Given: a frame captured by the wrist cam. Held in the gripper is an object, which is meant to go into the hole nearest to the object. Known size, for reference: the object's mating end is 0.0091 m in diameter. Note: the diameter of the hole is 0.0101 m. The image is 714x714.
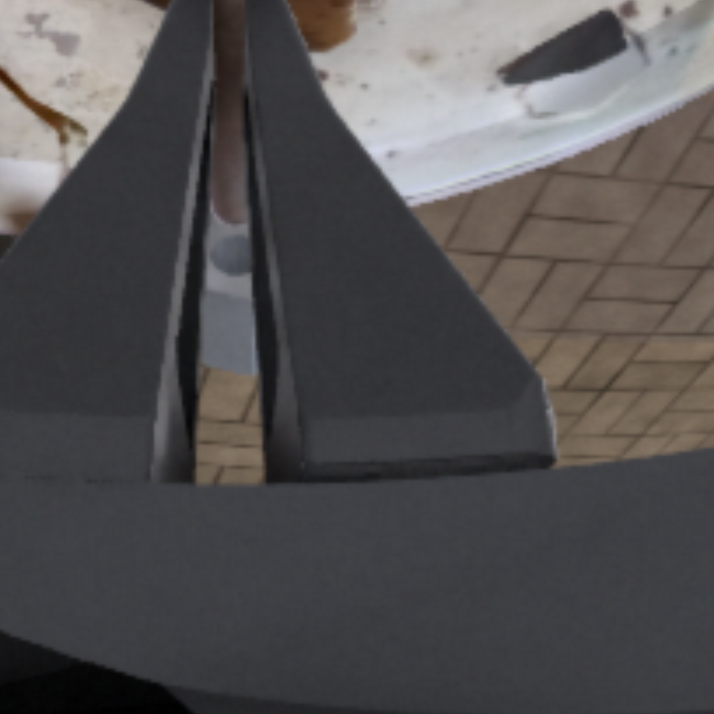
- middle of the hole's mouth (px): (236, 255)
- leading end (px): (234, 207)
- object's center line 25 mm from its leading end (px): (232, 137)
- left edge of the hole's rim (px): (210, 255)
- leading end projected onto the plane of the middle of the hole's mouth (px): (236, 253)
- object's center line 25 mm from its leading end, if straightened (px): (231, 108)
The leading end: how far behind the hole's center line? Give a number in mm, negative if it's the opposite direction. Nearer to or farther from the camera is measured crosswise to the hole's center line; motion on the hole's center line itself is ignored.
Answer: 0.3
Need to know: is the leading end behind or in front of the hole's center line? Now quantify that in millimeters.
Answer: behind, 0.3 mm
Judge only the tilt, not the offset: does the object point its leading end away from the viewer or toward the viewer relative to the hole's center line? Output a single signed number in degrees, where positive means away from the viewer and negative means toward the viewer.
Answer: 14
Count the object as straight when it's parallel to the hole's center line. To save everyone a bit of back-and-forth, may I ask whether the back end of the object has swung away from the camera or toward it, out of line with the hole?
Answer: Toward
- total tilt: 14 deg
